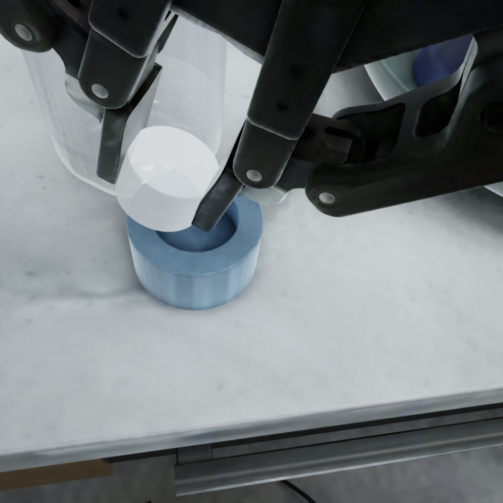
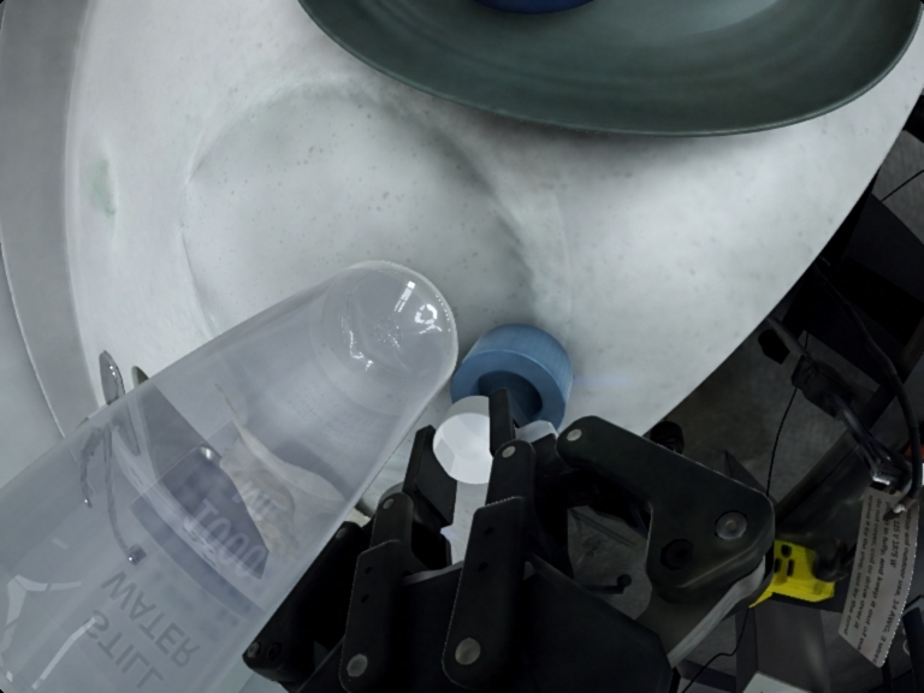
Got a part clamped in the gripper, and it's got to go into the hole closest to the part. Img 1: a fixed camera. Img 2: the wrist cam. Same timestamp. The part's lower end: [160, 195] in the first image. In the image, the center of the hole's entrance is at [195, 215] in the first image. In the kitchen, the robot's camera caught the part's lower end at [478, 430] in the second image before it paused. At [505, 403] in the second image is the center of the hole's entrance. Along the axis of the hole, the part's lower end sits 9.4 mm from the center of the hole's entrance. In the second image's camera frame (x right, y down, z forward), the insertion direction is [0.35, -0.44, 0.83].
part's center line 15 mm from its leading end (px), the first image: [173, 165]
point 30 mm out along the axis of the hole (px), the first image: [195, 155]
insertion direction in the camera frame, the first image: [-0.09, 0.55, 0.83]
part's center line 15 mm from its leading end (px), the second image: [473, 446]
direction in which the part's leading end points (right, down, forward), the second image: [0.16, -0.20, 0.97]
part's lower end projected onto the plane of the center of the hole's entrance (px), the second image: [485, 416]
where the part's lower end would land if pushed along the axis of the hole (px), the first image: [161, 212]

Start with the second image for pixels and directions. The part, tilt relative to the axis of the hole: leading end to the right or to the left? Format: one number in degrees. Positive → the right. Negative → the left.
-5

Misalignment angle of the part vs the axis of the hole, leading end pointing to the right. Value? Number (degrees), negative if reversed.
-5

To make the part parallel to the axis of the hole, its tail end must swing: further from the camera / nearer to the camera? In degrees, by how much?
further, 18°

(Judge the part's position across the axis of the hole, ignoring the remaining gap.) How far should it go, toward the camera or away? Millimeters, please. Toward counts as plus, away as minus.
+10.9 mm

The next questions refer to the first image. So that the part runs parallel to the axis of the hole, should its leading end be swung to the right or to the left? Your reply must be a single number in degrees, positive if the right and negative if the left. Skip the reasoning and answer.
19

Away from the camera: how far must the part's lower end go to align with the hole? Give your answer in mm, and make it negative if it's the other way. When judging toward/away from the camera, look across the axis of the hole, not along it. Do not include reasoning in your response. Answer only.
-2.1

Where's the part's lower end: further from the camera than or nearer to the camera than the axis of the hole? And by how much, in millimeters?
further, 2.1 mm
